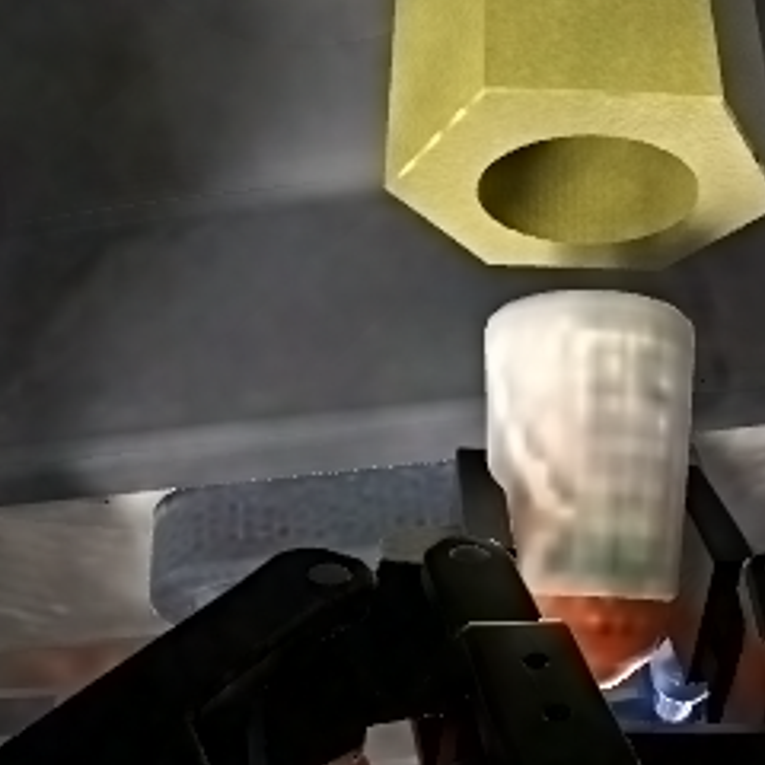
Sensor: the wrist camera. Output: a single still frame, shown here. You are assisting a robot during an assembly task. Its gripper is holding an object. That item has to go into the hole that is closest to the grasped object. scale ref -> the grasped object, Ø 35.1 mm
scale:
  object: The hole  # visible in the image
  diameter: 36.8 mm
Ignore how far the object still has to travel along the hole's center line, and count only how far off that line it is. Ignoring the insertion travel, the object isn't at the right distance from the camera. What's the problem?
It's too far from the camera.
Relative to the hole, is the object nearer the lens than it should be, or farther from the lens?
Farther
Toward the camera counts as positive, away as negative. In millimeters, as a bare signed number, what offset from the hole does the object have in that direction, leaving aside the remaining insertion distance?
-11.0
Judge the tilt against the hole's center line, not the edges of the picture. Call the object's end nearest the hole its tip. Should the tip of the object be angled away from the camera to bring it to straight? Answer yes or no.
yes
